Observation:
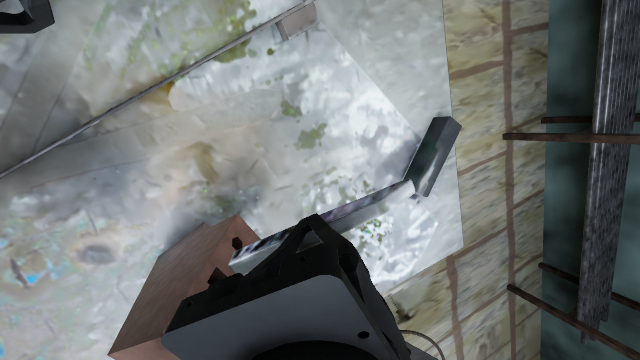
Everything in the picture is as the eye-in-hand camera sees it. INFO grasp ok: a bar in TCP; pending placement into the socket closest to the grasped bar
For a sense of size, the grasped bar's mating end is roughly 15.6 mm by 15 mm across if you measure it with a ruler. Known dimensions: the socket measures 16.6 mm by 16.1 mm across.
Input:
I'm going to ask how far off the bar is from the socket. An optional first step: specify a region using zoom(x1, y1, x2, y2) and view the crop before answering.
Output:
zoom(170, 200, 300, 330)
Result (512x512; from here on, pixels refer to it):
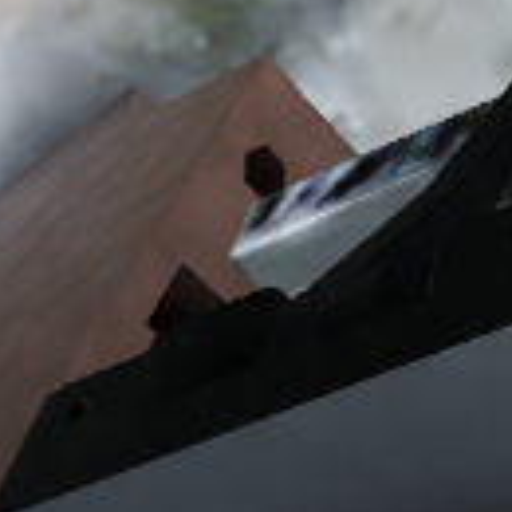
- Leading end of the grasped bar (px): (259, 252)
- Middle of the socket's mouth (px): (189, 314)
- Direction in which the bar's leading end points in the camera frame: [-0.89, 0.42, 0.19]
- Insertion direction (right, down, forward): [-0.85, 0.42, 0.32]
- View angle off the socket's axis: 43 deg
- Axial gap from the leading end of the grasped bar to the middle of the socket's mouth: 32.2 mm
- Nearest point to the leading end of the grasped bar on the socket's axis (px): (299, 269)
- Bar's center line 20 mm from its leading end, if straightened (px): (335, 220)
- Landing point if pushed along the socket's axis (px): (147, 300)
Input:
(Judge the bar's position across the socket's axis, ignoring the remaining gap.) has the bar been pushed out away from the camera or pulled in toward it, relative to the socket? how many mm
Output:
pulled in toward the camera, 9.2 mm
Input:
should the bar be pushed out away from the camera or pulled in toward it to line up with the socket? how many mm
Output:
pushed out away from the camera, 9.2 mm
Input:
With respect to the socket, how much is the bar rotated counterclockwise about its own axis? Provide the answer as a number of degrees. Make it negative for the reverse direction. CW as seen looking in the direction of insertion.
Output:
0
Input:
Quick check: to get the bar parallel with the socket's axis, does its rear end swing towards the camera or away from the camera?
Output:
Towards
